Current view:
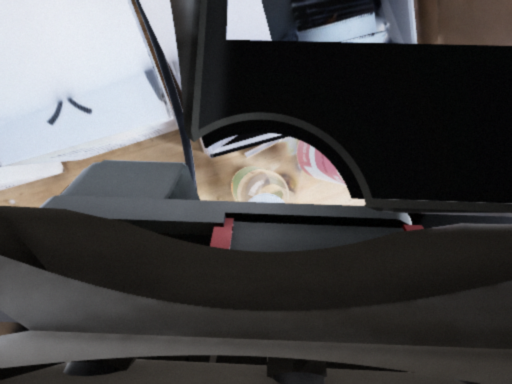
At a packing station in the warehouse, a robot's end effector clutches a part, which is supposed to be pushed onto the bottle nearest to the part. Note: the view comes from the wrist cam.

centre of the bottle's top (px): (280, 205)
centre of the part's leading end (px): (265, 216)
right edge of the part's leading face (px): (289, 216)
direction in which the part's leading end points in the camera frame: [0.02, -0.21, 0.98]
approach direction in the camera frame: [-0.25, -0.17, 0.95]
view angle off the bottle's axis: 25 deg
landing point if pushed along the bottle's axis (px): (262, 212)

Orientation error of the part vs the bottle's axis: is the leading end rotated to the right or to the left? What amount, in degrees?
right, 16 deg

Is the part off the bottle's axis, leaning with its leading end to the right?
yes

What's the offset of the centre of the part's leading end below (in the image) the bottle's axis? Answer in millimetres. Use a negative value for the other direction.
4.3

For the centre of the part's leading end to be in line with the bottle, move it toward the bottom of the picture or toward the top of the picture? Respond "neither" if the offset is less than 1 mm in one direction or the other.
up
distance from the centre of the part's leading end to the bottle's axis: 14.5 mm
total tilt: 16 deg
